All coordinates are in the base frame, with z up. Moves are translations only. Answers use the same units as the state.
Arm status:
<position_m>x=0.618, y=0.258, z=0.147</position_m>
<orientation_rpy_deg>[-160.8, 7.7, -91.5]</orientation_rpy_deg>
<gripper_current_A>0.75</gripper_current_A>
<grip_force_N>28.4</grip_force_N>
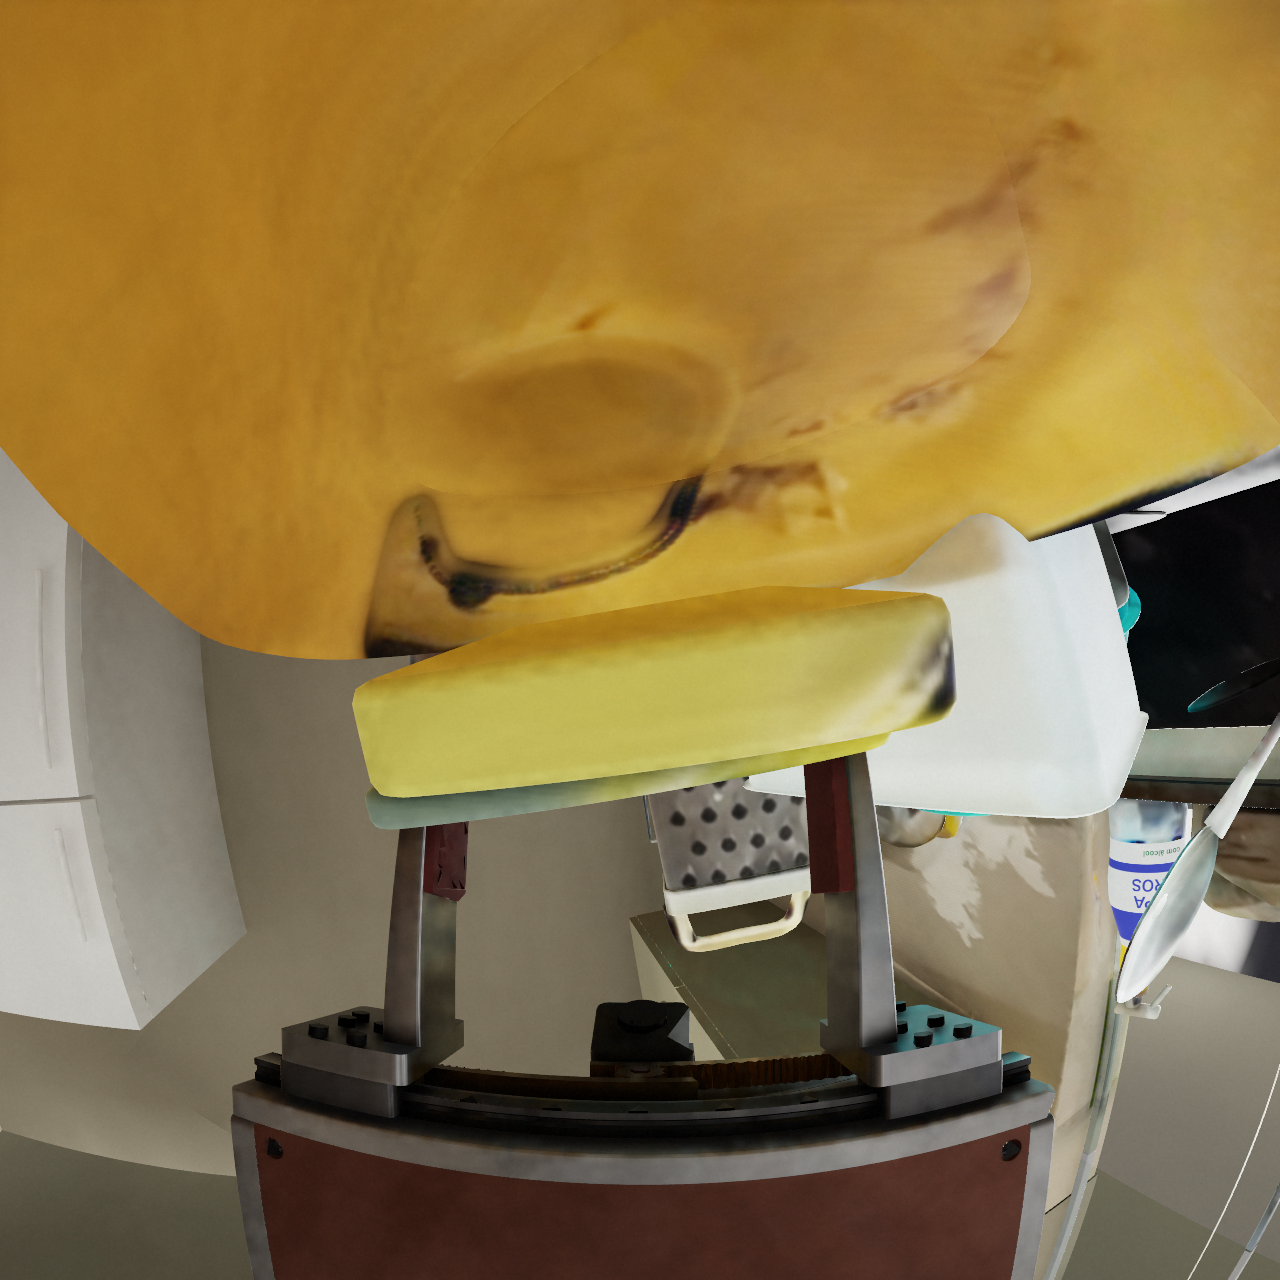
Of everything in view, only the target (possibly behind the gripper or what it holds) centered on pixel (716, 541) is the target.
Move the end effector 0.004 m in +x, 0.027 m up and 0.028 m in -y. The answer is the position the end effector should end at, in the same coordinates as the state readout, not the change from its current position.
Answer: x=0.622, y=0.230, z=0.174
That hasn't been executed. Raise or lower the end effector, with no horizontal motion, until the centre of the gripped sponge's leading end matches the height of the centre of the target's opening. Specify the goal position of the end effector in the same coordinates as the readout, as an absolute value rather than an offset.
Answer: x=0.618, y=0.258, z=0.137
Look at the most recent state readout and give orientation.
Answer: [-160.8, 7.7, -91.5]
